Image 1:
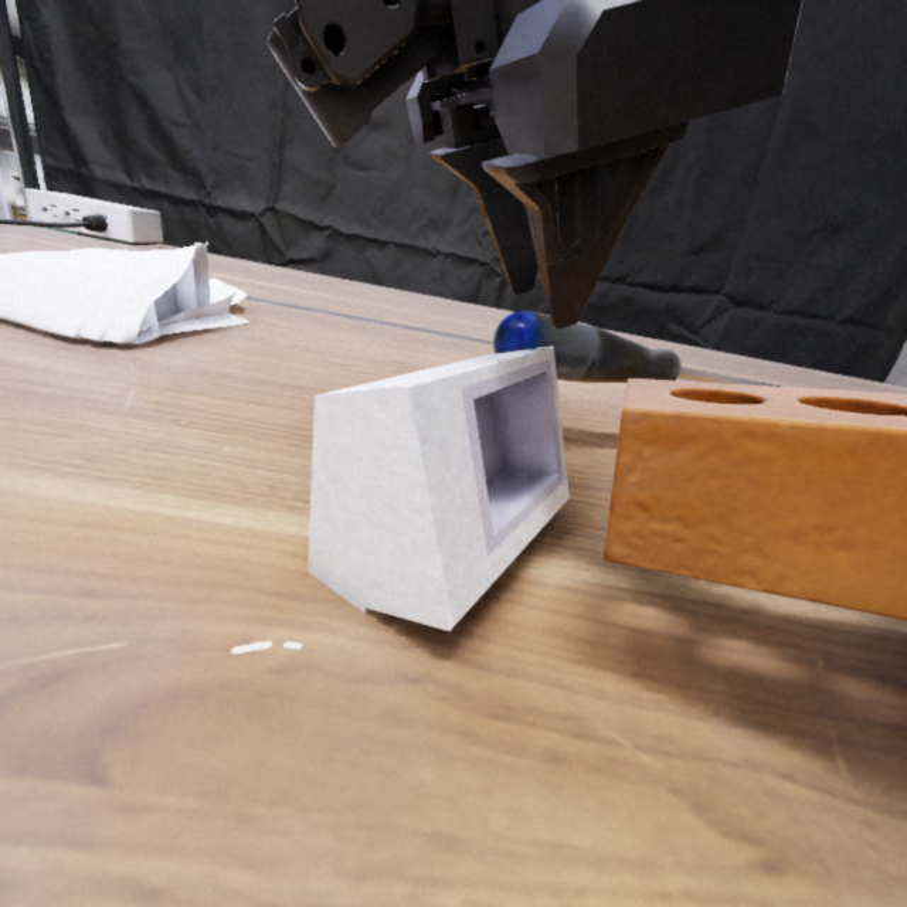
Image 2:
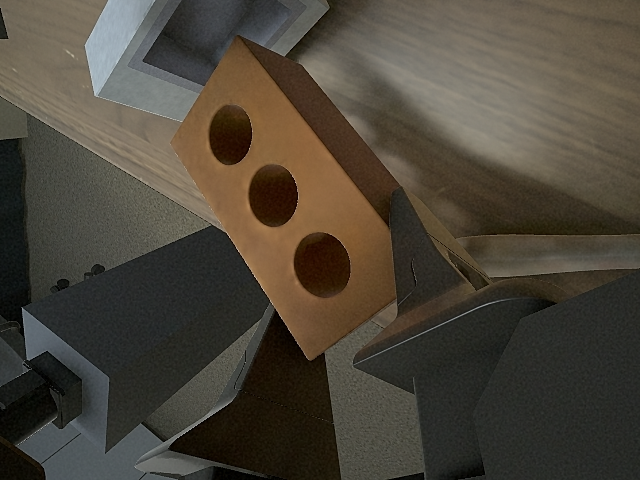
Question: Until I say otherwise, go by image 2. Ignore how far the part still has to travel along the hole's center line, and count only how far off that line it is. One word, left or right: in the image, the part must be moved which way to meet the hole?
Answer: right
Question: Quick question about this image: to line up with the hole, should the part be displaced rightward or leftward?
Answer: It should be displaced rightward.
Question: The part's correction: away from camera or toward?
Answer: Toward the camera.
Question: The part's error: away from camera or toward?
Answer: Away from the camera.
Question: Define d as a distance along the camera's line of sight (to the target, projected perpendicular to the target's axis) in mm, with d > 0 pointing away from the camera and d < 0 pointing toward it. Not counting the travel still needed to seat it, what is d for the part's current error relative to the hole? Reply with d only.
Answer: 5
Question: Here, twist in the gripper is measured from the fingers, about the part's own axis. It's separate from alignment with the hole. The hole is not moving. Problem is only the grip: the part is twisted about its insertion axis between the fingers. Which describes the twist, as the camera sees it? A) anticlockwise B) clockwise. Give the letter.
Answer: B
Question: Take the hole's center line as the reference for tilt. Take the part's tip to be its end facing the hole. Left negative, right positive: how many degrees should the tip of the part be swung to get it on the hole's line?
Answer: 15°
